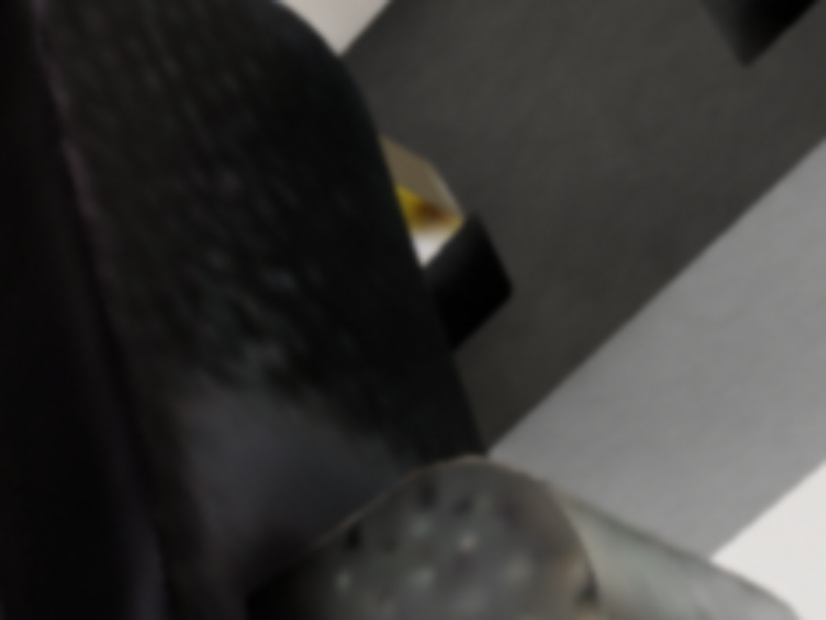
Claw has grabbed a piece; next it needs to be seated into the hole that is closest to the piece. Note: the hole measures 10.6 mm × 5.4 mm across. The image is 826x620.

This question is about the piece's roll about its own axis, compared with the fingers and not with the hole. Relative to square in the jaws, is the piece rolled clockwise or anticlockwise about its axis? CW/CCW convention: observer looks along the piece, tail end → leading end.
anticlockwise
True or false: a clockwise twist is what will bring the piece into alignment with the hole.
True
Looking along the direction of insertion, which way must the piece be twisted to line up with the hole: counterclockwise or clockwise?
clockwise
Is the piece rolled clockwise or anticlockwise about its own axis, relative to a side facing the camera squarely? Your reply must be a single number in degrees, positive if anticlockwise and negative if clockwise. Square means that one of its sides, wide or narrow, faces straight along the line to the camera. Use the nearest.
-27
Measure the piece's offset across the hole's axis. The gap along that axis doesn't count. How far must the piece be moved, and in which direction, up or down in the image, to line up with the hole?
2 mm down
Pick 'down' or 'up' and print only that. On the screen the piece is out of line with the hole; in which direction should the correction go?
down
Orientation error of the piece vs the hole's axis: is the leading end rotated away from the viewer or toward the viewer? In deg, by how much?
away, 4°
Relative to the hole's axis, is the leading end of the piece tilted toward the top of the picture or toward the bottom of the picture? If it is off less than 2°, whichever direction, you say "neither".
down
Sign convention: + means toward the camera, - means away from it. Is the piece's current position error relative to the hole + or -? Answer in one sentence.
The error is +.
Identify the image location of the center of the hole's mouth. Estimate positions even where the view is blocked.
x=432, y=312
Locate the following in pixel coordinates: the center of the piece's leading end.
x=393, y=259
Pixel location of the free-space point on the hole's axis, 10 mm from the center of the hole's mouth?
x=290, y=283
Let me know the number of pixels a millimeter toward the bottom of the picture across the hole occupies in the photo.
19.5
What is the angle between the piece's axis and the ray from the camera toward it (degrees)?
44°
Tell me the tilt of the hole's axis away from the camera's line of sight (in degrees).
46°
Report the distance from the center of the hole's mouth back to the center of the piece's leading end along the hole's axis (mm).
5 mm
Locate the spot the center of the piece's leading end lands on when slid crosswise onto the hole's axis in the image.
x=370, y=300
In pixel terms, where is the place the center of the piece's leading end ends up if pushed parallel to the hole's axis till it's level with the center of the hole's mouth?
x=454, y=273
